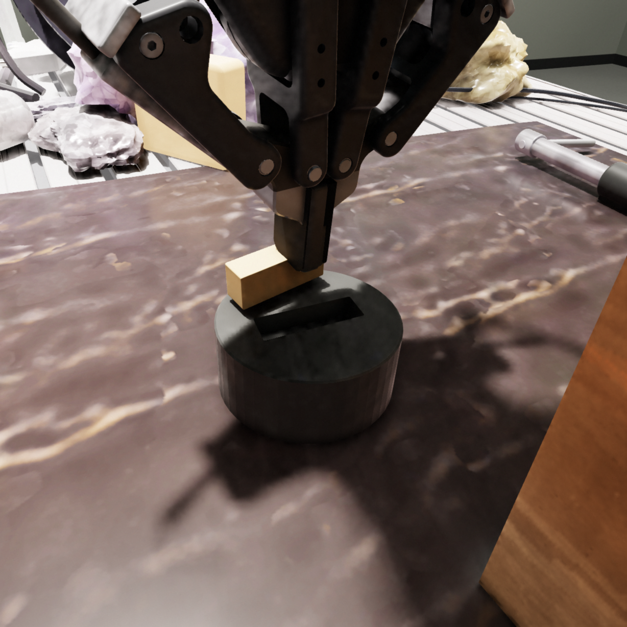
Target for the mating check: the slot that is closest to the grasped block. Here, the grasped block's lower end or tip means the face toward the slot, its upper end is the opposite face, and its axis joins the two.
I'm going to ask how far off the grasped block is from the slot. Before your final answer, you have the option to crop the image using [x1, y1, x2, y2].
[120, 140, 420, 440]
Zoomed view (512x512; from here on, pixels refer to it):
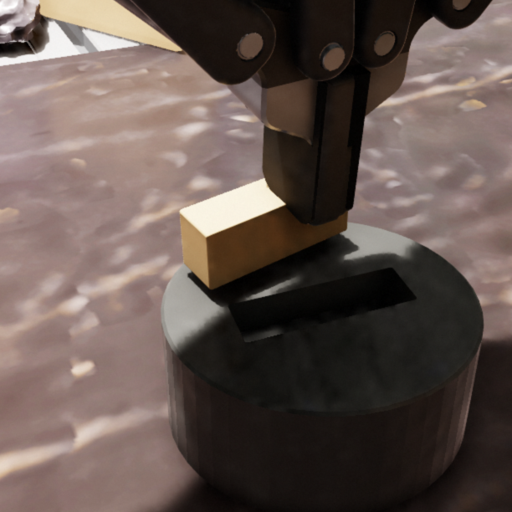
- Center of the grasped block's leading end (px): (267, 246)
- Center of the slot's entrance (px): (323, 302)
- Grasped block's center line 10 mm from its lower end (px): (267, 211)
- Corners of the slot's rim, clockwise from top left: (223, 306), (391, 266), (420, 299), (245, 342)
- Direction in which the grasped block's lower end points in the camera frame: [-0.03, 0.80, 0.60]
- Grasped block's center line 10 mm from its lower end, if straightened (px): (268, 211)
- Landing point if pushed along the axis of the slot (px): (267, 257)
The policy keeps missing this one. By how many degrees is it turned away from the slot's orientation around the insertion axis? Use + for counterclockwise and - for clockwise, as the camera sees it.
14.7°
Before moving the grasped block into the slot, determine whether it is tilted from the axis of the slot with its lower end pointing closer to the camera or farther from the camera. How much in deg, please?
Farther, 0.8 degrees
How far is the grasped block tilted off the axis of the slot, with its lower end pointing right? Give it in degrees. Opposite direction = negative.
+1.1
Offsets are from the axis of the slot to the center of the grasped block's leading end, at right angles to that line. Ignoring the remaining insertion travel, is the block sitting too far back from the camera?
Yes.
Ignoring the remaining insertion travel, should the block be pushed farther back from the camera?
No.
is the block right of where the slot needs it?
no
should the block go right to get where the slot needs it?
yes
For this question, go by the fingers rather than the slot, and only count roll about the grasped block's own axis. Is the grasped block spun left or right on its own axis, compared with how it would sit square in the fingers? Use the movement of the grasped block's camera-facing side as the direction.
Right
